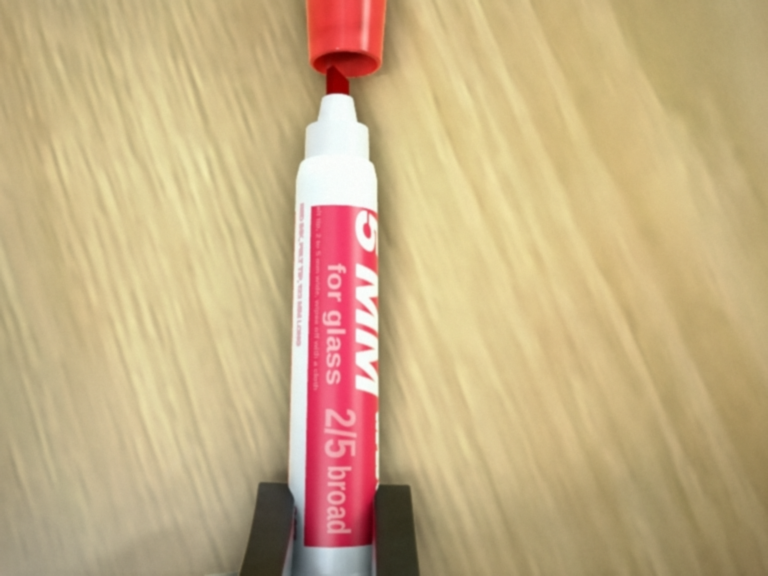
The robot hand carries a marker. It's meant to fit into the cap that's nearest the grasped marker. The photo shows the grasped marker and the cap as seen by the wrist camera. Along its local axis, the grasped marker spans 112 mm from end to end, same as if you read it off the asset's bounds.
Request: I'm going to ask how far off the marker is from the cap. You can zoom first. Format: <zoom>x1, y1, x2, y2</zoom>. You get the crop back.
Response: <zoom>190, 0, 420, 230</zoom>
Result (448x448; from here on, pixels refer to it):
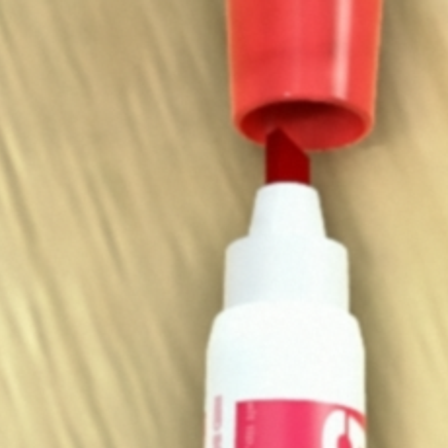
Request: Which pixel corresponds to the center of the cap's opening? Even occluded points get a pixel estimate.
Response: (302, 125)
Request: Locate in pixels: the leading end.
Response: (281, 134)
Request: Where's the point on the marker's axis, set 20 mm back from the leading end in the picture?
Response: (279, 316)
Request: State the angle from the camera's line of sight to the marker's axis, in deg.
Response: 67
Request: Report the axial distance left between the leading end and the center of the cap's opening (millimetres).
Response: 1
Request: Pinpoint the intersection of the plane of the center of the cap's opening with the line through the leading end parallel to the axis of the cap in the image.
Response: (282, 124)
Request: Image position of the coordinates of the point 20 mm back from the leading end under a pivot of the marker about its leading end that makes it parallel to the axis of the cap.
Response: (279, 315)
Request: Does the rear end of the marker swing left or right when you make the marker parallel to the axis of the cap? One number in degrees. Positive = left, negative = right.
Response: 0
